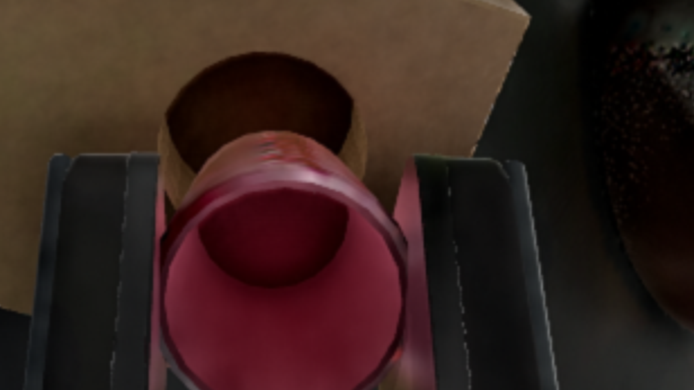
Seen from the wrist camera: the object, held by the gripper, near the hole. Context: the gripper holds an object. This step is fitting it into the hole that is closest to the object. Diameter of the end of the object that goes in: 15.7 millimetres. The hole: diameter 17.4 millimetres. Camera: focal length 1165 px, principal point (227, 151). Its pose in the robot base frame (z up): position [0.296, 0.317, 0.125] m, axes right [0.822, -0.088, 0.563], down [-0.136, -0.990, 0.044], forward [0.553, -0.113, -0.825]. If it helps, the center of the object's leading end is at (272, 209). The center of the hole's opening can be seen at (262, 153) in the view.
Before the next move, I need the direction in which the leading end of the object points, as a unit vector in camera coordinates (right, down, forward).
[0.00, -0.24, 0.97]
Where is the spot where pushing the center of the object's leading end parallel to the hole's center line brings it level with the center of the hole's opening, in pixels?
(270, 185)
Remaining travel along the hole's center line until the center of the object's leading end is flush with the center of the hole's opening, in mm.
5.3 mm
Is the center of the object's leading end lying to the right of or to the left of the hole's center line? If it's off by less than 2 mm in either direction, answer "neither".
neither
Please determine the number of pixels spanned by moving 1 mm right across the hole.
12.1
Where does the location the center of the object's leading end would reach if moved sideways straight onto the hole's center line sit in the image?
(263, 176)
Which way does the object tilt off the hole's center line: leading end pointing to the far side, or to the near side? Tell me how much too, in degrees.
6° to the far side
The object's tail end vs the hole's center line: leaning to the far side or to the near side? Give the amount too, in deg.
6° to the near side
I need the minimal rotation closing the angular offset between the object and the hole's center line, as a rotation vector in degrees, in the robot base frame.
[5, -1, 3]
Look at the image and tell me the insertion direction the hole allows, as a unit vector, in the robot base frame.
[0.57, 0.23, -0.79]
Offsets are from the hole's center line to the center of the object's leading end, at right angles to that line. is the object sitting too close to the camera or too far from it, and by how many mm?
too far from the camera, 2.8 mm
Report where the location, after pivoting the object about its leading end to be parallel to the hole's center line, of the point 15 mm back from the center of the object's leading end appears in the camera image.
(278, 295)
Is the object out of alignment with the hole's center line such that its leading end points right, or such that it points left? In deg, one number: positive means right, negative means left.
-1
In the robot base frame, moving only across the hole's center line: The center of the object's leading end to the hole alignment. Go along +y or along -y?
+y
